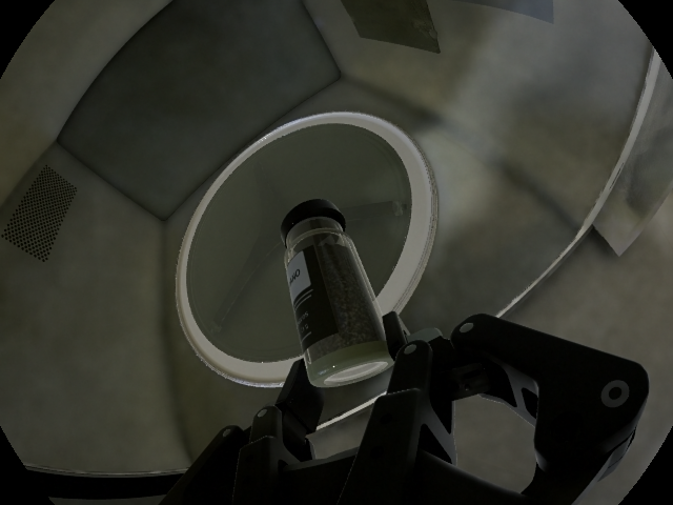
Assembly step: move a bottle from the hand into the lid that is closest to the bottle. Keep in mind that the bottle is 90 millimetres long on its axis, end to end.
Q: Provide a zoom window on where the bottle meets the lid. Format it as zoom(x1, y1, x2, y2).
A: zoom(230, 110, 520, 400)
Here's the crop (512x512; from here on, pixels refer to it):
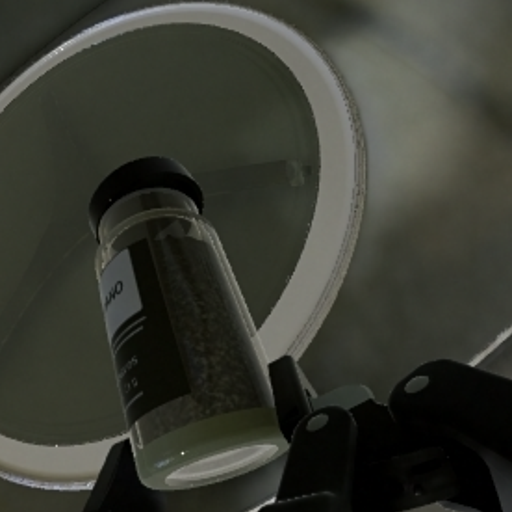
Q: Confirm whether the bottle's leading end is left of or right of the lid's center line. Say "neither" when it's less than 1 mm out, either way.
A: Left
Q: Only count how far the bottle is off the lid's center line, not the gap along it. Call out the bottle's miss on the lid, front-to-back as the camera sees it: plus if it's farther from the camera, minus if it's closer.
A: -4.4 mm
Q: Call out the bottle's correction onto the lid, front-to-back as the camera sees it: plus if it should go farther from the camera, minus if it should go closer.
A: +4.4 mm
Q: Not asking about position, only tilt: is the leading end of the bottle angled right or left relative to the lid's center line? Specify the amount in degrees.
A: Right, 11°
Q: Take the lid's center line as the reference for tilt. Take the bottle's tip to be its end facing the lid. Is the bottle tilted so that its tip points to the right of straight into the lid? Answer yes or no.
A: yes
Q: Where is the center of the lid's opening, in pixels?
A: (152, 221)
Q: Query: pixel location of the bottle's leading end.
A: (149, 226)
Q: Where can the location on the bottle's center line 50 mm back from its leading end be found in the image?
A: (183, 343)
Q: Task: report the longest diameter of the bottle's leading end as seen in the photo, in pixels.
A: 101 px
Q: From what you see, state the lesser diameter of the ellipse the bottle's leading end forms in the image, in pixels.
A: 70 px
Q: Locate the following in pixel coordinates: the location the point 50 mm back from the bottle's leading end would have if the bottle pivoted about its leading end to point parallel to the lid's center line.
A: (212, 332)
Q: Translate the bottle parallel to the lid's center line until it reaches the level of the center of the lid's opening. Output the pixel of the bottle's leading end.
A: (143, 217)
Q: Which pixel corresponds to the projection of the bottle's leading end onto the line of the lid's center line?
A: (158, 230)
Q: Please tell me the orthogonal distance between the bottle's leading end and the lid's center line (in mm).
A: 4.9 mm
